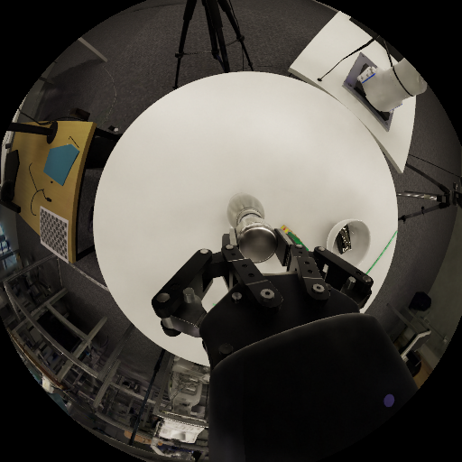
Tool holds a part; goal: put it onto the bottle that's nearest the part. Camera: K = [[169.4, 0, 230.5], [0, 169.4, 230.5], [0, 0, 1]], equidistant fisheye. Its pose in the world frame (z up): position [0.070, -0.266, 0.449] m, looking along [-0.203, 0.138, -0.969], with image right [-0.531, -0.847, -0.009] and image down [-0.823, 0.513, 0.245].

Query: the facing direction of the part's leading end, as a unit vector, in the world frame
[0.15, -0.02, -0.99]
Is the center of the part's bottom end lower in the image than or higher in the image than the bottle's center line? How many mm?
Lower, 1.4 mm
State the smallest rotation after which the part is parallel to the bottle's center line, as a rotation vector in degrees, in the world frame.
[1, 9, 0]
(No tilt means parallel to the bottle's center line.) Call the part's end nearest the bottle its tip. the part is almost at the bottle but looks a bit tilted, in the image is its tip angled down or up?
its tip is angled up.
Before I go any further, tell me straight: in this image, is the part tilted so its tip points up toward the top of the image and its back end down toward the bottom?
Yes
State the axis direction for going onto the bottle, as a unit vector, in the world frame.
[0.00, 0.00, -1.00]
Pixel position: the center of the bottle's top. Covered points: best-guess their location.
(251, 225)
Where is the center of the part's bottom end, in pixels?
(253, 234)
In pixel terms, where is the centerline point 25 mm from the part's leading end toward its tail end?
(258, 245)
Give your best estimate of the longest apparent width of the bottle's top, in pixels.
26 px
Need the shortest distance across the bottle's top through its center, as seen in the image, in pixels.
25 px
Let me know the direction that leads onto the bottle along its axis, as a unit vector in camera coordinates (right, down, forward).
[0.01, -0.25, 0.97]
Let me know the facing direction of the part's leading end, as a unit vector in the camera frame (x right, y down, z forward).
[-0.06, -0.37, 0.93]
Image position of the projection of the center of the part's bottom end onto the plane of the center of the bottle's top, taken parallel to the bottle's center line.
(249, 226)
